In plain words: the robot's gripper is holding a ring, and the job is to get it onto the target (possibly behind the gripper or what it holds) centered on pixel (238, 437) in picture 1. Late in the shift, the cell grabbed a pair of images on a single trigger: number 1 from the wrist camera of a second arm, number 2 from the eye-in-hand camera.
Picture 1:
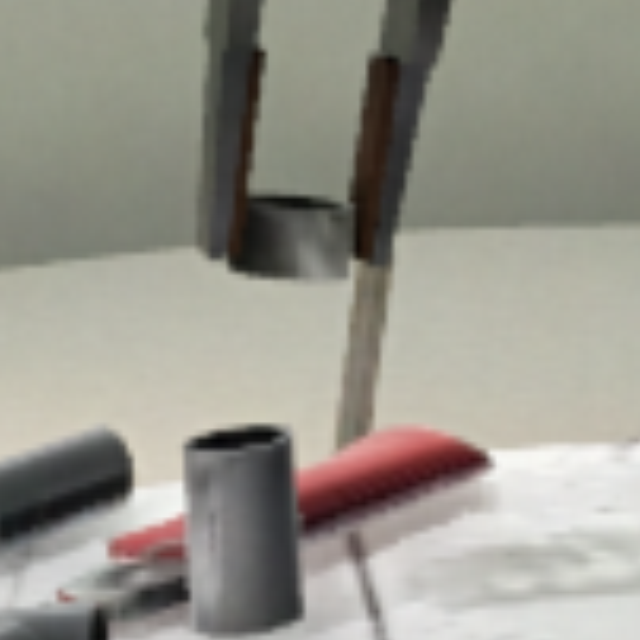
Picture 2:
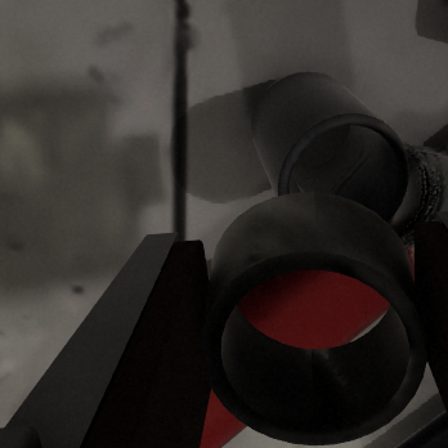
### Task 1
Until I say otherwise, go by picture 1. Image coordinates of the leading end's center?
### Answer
(287, 275)
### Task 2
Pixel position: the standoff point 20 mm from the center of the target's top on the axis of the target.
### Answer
(230, 354)
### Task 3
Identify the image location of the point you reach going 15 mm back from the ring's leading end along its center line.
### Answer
(295, 210)
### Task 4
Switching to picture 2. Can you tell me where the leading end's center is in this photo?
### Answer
(312, 279)
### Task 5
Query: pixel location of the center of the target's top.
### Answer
(345, 183)
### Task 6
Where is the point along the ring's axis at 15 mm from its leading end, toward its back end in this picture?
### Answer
(316, 340)
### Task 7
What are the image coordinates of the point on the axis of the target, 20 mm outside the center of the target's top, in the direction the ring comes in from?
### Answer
(376, 223)
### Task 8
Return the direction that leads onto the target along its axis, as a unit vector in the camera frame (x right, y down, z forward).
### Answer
[-0.26, -0.47, 0.85]
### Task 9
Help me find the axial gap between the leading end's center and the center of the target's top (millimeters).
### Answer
36.7 mm
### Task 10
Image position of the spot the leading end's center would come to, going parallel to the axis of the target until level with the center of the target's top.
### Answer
(269, 190)
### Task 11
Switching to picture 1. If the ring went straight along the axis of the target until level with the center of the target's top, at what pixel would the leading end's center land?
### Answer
(300, 429)
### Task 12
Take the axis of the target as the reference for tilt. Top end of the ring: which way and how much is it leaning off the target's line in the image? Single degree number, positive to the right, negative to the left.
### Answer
10°
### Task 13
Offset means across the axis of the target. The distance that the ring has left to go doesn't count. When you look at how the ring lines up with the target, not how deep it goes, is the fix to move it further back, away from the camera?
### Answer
No
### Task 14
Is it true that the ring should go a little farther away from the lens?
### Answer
No
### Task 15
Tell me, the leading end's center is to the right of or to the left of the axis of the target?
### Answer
Right
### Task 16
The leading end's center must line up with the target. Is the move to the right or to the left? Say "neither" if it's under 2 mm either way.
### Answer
Left
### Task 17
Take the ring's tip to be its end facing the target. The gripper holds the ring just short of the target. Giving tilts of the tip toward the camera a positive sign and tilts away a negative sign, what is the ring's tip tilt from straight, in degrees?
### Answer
+3°
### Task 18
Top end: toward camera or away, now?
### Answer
away
